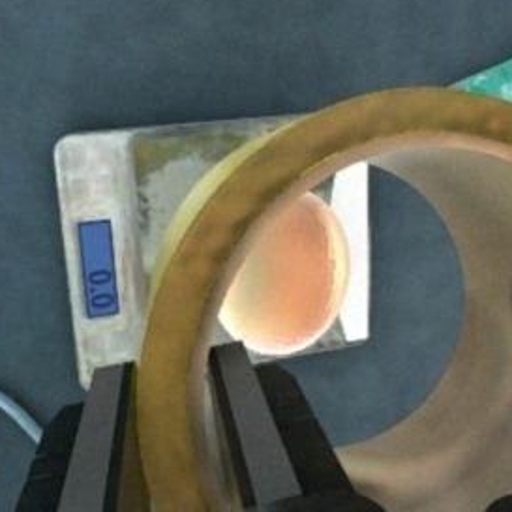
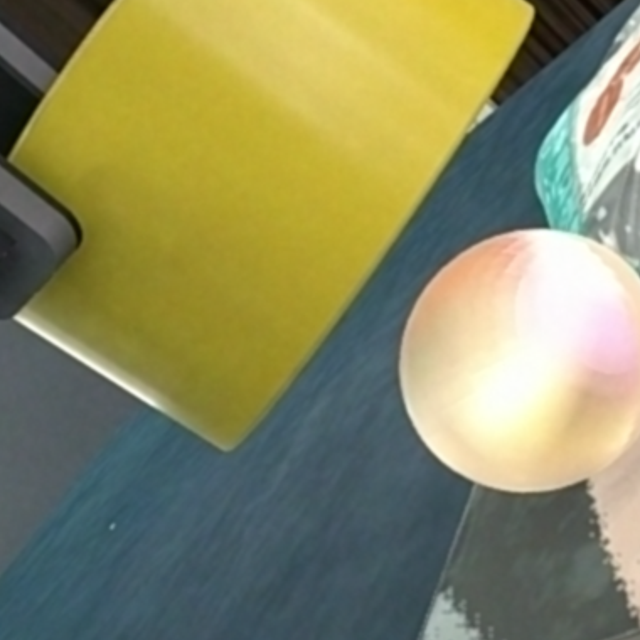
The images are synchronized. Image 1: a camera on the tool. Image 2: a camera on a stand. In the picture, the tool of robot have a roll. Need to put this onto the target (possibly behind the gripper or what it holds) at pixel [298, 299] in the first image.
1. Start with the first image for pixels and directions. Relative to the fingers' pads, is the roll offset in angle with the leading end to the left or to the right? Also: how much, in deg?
0 degrees
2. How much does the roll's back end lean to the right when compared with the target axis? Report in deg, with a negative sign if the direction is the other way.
-2
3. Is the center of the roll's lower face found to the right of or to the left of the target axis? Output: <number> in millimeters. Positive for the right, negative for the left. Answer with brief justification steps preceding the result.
Leading end at [333, 302], target at [298, 299]
Gap along the axis ≈ 14.9 mm
Pushed straight on, it lands at [315, 283]
Its miss has a component of 16.5 px to the right
Scale that way ≈ 3.08 px/mm
Offset = 16.5 / 3.08 = 5.4 mm
=> 5.4
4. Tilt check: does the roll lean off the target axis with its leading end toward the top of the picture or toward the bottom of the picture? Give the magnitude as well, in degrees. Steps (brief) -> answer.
Leading end at [333, 302]
50 mm back along its center line: [433, 377]
If it were straight, that would be at [439, 419]
The difference has a component of 41.2 px toward the top of the picture
At about 5.16 px/mm, that's 41.2 / 5.16 = 8.0 mm
Its back end leans asin(8.0 / 50) = 9° that way, so its leading end points toward the bottom of the picture
=> Down, 9 degrees
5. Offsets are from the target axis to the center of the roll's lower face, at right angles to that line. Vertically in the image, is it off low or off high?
High
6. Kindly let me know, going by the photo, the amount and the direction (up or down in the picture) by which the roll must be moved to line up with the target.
Down, 4.9 mm
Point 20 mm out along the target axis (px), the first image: [321, 329]
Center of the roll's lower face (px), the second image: [383, 221]
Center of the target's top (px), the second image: [443, 277]
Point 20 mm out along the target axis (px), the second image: [366, 208]
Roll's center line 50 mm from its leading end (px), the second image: [165, 73]
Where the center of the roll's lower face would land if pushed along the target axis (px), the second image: [438, 270]
